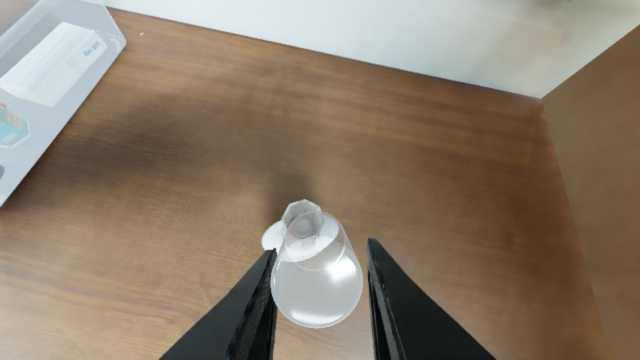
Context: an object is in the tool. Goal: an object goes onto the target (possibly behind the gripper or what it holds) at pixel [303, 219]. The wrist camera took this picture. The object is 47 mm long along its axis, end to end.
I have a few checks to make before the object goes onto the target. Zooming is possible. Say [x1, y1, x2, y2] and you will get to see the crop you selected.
[170, 120, 390, 340]
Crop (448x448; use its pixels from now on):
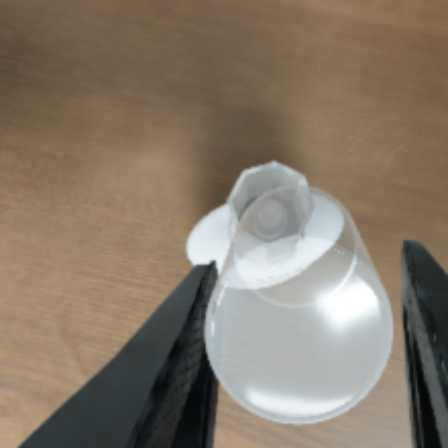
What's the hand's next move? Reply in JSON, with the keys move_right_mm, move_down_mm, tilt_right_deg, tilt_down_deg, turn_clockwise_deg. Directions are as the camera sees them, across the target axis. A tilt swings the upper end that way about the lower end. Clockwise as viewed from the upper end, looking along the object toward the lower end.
{"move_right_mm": -6.2, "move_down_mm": -14.5, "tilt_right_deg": 4, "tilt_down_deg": -24, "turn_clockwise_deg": 0}
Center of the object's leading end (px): [296, 246]
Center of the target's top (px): [271, 203]
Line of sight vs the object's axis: 16°
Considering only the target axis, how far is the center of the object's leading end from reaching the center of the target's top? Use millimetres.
Can't tell exactly from nearly end-on: roughly 7 to 22 mm. A look from the side would settle it.
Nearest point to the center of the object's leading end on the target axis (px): [273, 190]
